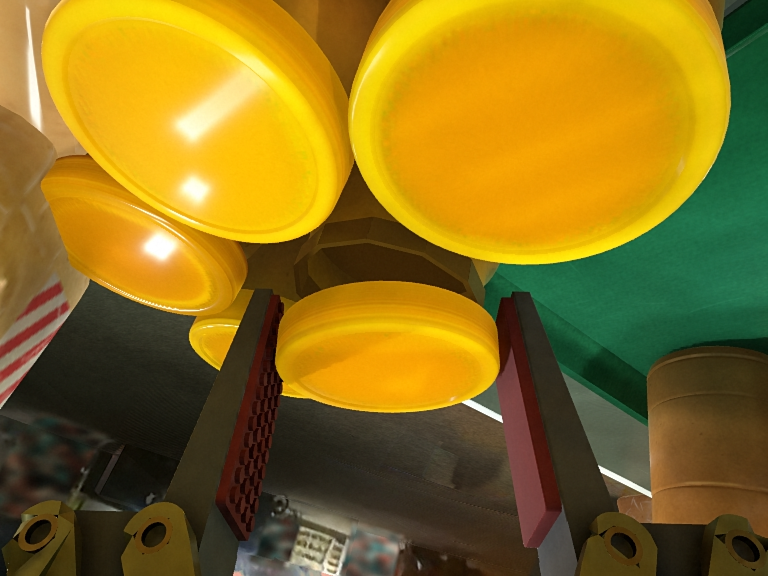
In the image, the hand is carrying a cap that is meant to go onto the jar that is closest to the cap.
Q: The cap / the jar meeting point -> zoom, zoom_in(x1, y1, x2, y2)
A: zoom_in(190, 100, 600, 510)
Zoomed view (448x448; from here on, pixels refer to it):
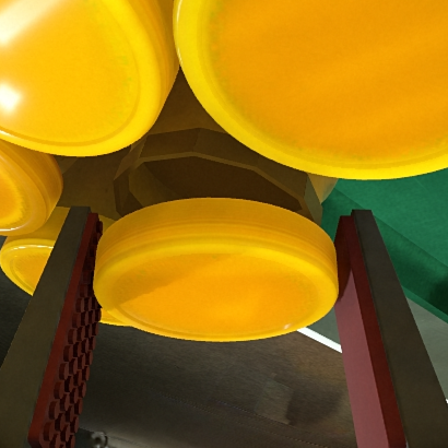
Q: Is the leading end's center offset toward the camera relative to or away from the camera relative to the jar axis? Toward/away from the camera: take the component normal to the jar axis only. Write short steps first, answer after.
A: Leading end at [215, 263], jar at [212, 221]
Gap along the axis ≈ 8.2 mm
Pushed straight on, it lands at [223, 236]
Its miss has a component of 11.4 px away from the camera
Scale that way ≈ 1.99 px/mm
Offset = 11.4 / 1.99 = 5.7 mm
So: Away
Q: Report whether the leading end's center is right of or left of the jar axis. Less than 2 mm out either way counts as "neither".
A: Right
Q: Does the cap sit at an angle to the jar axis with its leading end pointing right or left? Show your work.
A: Leading end at [215, 263]
10 mm back along its center line: [215, 301]
If it were straight, that would be at [206, 300]
The difference has a component of 8.7 px right
At about 4.17 px/mm, that's 8.7 / 4.17 = 2.1 mm
Its back end leans asin(2.1 / 10) = 12° that way, so its leading end points left
So: Left
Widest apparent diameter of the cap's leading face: 238 px
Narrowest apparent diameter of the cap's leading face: 111 px
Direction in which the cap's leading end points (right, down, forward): [0.02, -0.83, 0.55]
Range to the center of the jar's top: 13.1 cm
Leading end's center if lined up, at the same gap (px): [204, 249]
